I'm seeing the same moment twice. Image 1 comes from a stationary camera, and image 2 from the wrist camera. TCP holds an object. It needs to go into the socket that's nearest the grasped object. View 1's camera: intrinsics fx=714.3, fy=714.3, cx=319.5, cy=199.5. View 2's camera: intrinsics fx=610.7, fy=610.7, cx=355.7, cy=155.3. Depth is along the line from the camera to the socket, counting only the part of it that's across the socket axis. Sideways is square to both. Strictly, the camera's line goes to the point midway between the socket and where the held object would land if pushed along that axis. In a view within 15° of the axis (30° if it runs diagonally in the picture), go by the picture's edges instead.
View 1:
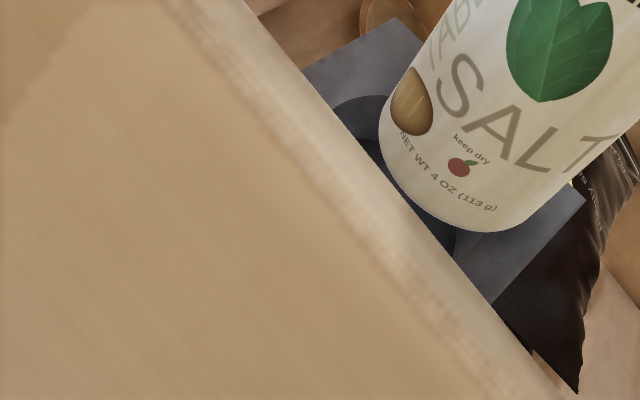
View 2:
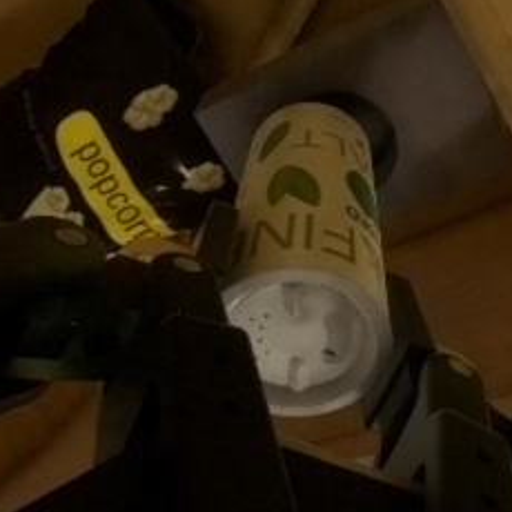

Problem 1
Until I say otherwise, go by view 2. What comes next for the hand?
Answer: Move the object 8.3 mm right and 2.5 mm farther from the camera. Then guide it straight in.
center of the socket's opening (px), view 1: [405, 173]
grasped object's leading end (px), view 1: [457, 157]
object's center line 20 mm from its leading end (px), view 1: [505, 101]
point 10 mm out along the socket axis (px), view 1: [424, 148]
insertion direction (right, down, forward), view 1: [-0.32, 0.50, 0.80]
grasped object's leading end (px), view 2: [311, 155]
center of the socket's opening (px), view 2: [335, 151]
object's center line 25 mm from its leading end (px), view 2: [308, 191]
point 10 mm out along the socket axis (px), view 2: [335, 163]
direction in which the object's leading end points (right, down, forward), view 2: [-0.03, -0.44, 0.90]
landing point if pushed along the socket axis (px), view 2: [311, 144]
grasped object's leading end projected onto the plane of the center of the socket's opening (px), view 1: [438, 178]
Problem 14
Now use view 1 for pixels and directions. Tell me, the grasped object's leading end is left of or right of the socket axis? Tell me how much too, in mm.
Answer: 6.8 mm right
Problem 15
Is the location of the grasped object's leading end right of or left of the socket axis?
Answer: right
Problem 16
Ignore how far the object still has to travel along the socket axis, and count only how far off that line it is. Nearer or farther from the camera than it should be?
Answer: farther
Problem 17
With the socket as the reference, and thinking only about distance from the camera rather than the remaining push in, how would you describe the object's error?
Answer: Further from the camera than the target
